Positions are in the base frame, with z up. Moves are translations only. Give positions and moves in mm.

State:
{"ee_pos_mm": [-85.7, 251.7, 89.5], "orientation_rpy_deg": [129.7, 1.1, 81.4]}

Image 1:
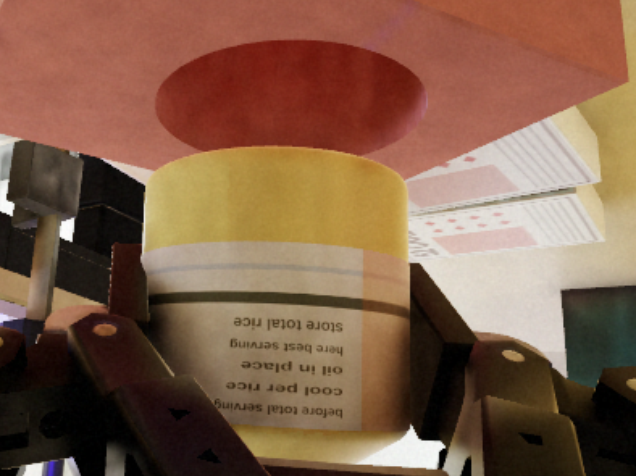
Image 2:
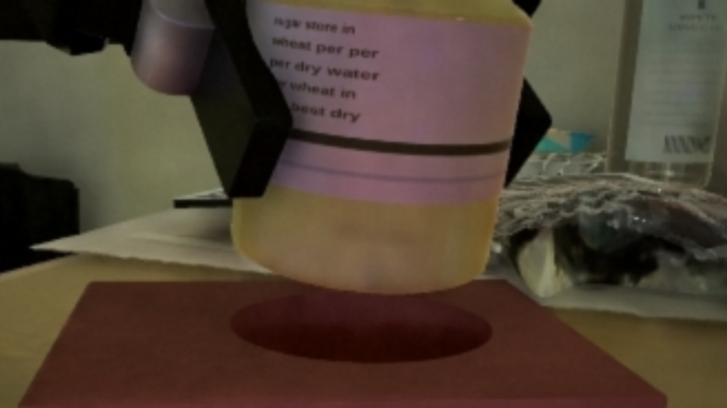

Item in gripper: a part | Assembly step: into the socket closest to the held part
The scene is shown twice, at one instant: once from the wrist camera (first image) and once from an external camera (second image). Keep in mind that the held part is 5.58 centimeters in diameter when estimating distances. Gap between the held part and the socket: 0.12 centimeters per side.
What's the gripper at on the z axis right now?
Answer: 89.5
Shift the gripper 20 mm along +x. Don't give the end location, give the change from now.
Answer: [20.0, 0.0, 0.0]
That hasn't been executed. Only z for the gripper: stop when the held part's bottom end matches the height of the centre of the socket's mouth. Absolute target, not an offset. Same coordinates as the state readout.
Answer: [-85.7, 251.7, 74.2]
